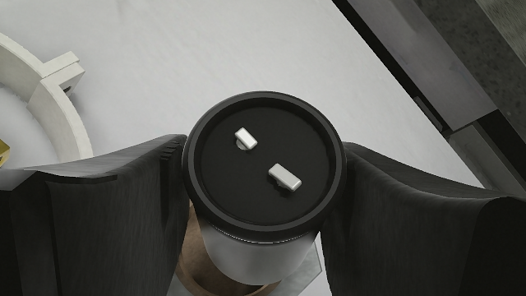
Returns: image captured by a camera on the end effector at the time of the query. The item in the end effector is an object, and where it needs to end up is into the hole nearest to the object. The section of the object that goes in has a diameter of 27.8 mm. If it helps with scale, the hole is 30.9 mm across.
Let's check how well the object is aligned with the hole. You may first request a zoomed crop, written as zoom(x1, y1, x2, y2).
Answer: zoom(140, 26, 410, 296)
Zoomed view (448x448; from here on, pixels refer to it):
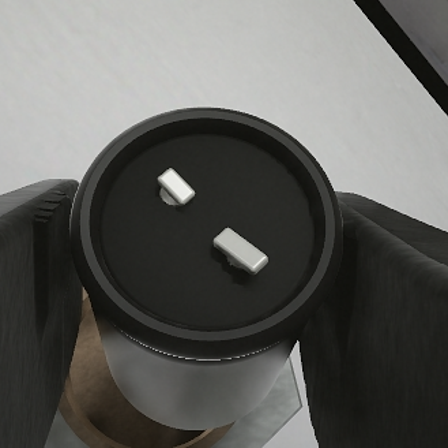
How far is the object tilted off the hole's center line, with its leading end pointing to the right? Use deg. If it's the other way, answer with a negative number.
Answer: 0
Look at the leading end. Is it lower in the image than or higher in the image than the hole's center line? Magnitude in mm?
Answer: Higher, 2 mm
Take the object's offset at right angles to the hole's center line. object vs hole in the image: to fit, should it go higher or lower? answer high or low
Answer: low
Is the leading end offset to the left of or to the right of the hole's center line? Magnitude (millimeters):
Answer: Right, 7 mm
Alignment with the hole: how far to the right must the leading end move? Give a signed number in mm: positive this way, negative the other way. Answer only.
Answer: -7
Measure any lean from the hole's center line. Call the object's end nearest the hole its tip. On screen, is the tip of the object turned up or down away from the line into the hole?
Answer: down
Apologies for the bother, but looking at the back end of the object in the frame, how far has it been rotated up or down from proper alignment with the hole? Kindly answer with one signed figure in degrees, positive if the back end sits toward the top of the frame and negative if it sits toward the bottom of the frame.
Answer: +12°
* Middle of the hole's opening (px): [152, 357]
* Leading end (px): [194, 341]
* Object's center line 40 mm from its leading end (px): [206, 233]
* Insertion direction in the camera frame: [-0.04, 0.27, 0.96]
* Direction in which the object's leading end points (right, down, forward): [-0.04, 0.46, 0.89]
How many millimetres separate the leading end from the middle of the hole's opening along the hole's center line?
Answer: Hard to tell when looking along the axis: roughly 0 to 13 mm. A look from the side would settle it.
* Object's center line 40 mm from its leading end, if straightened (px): [205, 308]
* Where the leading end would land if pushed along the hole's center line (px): [193, 346]
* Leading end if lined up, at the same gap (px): [150, 354]
